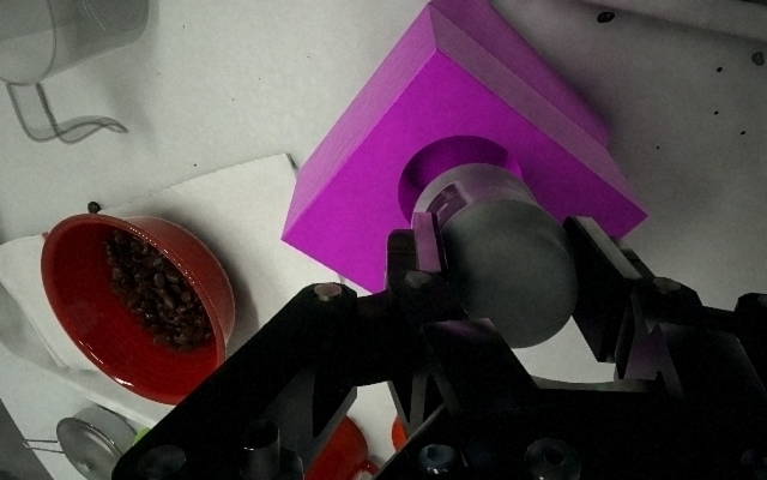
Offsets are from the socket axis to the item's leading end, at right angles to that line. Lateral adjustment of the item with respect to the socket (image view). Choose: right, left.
Left

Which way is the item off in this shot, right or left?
It's off to the right.

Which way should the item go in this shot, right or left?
It should go left.

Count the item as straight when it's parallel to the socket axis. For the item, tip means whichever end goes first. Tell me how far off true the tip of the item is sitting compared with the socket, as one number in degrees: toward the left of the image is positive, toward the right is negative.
6°

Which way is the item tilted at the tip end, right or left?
Left

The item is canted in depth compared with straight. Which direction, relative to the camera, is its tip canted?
Away from the camera
